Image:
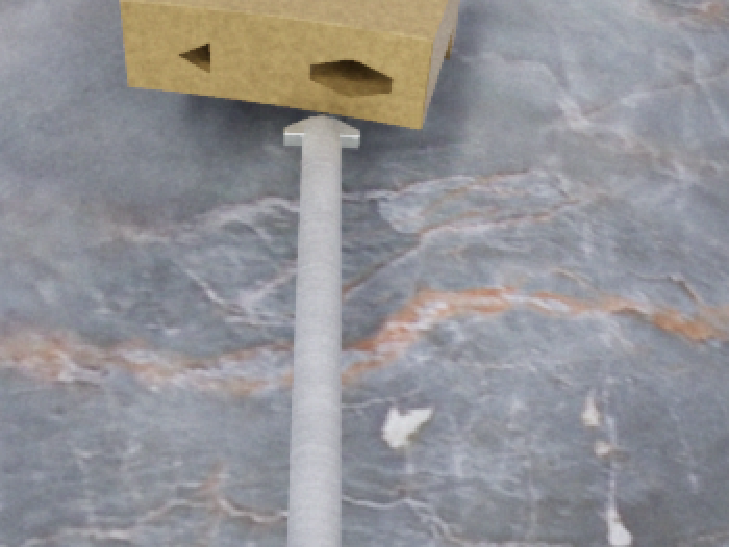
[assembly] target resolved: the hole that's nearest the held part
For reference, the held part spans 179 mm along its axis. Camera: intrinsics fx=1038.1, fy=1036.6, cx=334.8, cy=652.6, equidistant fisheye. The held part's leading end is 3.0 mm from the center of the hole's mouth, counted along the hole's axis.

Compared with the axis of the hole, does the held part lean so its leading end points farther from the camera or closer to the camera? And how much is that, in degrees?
Farther, 4°
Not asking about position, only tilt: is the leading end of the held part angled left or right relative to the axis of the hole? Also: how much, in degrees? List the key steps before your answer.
Leading end at (322, 122)
50 mm back along its center line: (318, 300)
If it were straight, that would be at (248, 297)
The difference has a component of 65.4 px right
At about 6.34 px/mm, that's 65.4 / 6.34 = 10.3 mm
Its back end leans asin(10.3 / 50) = 12° that way, so its leading end points left
Final answer: Left, 12°
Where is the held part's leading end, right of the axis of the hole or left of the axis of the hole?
Left
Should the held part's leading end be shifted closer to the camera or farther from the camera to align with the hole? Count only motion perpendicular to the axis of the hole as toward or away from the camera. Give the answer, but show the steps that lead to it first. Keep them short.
Leading end at (322, 122), hole at (350, 78)
Gap along the axis ≈ 3.0 mm
Pushed straight in, it lands at (325, 113)
Its miss has a component of 41.8 px farther from the camera
Scale that way ≈ 4.17 px/mm
Offset = 41.8 / 4.17 = 10.0 mm
Final answer: Closer
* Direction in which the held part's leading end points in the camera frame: [0.00, -0.90, 0.44]
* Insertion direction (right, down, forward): [0.22, -0.88, 0.42]
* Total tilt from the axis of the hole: 13°
